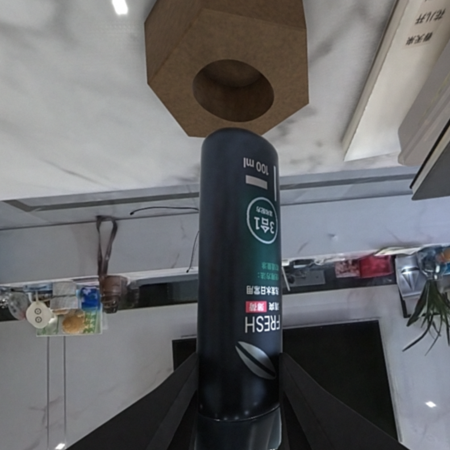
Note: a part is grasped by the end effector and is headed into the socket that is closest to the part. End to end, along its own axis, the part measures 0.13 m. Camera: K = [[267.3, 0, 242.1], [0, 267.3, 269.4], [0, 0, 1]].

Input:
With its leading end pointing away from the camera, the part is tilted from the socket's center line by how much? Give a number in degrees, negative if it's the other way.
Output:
-1
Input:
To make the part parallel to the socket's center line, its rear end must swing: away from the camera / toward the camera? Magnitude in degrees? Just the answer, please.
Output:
Toward, 1°
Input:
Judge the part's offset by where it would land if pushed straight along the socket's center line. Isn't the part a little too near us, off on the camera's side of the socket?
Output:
Yes
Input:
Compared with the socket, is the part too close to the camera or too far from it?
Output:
Too close
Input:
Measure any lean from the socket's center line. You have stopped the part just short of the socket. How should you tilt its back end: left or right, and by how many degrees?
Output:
Right, 5°
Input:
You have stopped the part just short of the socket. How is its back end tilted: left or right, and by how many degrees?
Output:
Left, 5°
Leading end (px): (241, 147)
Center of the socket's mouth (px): (234, 95)
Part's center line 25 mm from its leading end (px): (241, 199)
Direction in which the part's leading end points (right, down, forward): [0.00, -0.99, 0.12]
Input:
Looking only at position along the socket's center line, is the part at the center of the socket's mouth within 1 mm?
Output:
No
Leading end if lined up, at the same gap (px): (240, 153)
